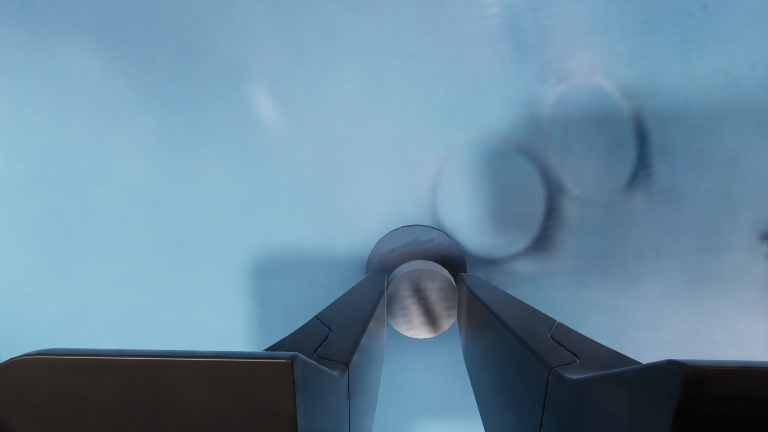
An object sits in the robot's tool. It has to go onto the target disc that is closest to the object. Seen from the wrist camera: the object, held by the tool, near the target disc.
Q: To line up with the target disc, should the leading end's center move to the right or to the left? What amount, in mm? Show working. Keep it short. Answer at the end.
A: Leading end at [420, 294], target disc at [416, 274]
Gap along the axis ≈ 9.3 mm
Pushed straight on, it lands at [418, 279]
Its miss has a component of 1.1 px to the right
Scale that way ≈ 3.4 px/mm
Offset = 1.1 / 3.4 = 0.3 mm
So: 0.3 mm left
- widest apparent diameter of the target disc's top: 102 px
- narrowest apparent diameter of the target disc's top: 93 px
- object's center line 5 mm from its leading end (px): [421, 302]
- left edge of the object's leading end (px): [384, 299]
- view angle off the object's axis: 26 deg
